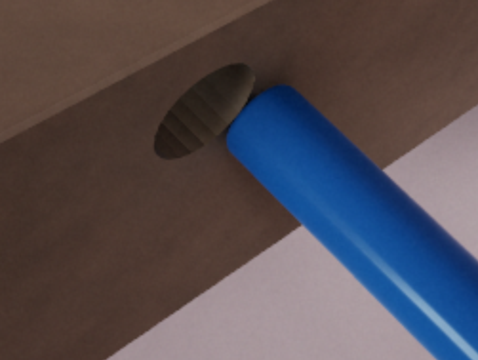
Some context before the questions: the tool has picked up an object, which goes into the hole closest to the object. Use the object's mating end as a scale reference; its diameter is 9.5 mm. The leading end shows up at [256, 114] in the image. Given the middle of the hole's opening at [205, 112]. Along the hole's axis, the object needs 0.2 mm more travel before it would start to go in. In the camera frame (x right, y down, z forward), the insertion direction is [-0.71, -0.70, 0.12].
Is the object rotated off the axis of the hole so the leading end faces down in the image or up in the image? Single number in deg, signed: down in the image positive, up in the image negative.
0.8

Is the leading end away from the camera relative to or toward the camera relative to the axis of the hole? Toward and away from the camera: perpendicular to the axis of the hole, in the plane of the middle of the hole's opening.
Away

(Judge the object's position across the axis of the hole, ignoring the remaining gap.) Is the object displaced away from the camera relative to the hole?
Yes
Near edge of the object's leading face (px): [244, 101]
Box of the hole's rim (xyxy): [153, 63, 254, 159]
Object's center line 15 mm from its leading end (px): [365, 219]
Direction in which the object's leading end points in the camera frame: [-0.72, -0.69, 0.10]
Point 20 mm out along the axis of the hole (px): [358, 266]
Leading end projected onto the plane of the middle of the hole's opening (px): [254, 112]
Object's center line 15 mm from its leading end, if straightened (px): [363, 220]
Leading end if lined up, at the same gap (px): [206, 113]
